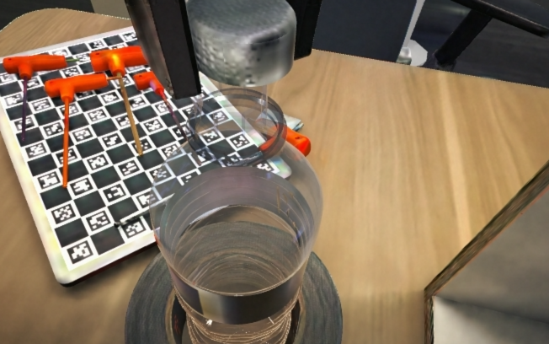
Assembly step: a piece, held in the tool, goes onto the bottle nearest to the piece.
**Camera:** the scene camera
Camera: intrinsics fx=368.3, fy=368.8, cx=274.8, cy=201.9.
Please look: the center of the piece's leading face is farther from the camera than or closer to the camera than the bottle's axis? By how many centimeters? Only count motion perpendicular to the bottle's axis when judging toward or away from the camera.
0.14 cm farther
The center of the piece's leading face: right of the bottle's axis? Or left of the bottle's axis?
Right
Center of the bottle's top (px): [230, 91]
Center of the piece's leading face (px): [242, 54]
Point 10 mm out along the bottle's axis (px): [229, 57]
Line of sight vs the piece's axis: 57°
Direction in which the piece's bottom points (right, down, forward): [-0.09, 0.57, 0.81]
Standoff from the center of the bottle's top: 1.02 cm
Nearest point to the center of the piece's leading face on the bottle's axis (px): [229, 57]
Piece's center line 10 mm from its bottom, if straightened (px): [242, 14]
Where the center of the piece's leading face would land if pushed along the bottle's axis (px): [242, 87]
